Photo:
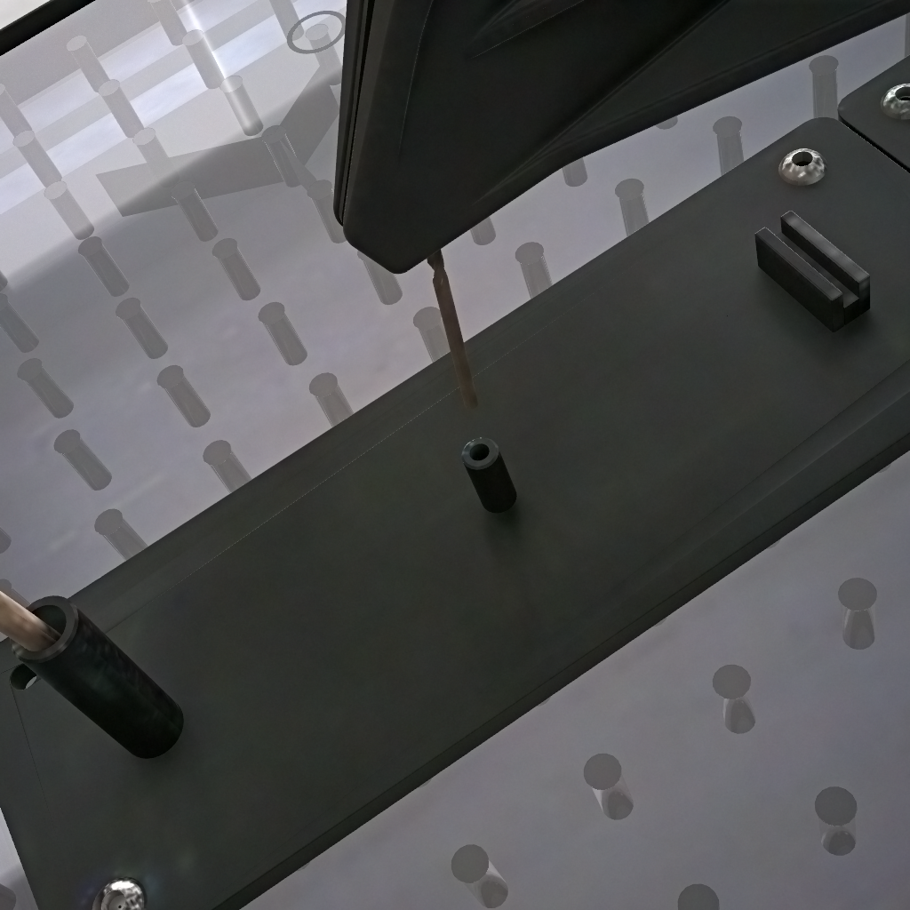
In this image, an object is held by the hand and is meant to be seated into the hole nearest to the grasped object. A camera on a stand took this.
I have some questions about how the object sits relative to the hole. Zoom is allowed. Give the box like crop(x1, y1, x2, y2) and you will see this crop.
crop(370, 290, 580, 500)
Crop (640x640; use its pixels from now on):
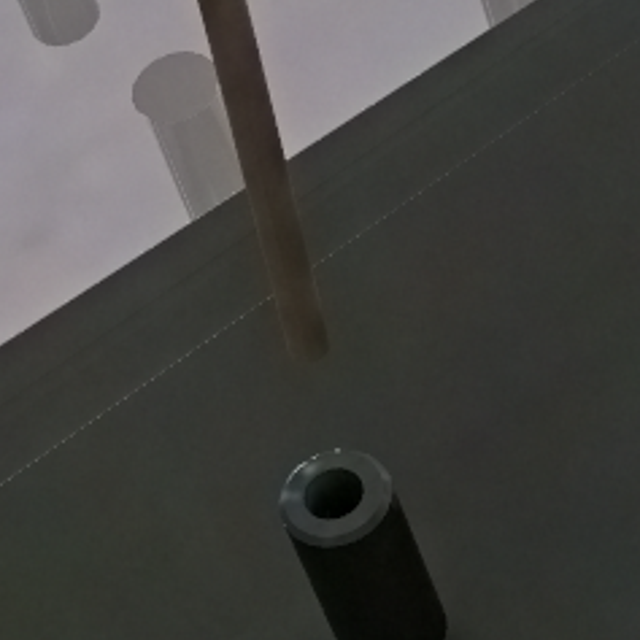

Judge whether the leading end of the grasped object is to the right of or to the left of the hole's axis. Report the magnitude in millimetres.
Right, 1.9 mm

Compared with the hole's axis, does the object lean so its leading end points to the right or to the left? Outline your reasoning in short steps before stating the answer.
Leading end at [309, 348]
20 mm back along its center line: [250, 109]
If it were straight, that would be at [211, 115]
The difference has a component of 37.5 px to the right
At about 20.24 px/mm, that's 37.5 / 20.24 = 1.9 mm
Its rear end leans asin(1.9 / 20) = 5° that way, so its leading end points to the left
Answer: Left

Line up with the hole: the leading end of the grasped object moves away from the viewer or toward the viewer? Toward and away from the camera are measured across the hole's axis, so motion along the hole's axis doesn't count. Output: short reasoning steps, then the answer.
Leading end at [309, 348], hole at [333, 493]
Gap along the axis ≈ 10.7 mm
Pushed straight in, it lands at [356, 459]
Its miss has a component of 22.4 px away from the viewer
Scale that way ≈ 14.47 px/mm
Offset = 22.4 / 14.47 = 1.5 mm
Answer: Toward
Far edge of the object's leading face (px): [302, 332]
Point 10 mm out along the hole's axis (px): [289, 390]
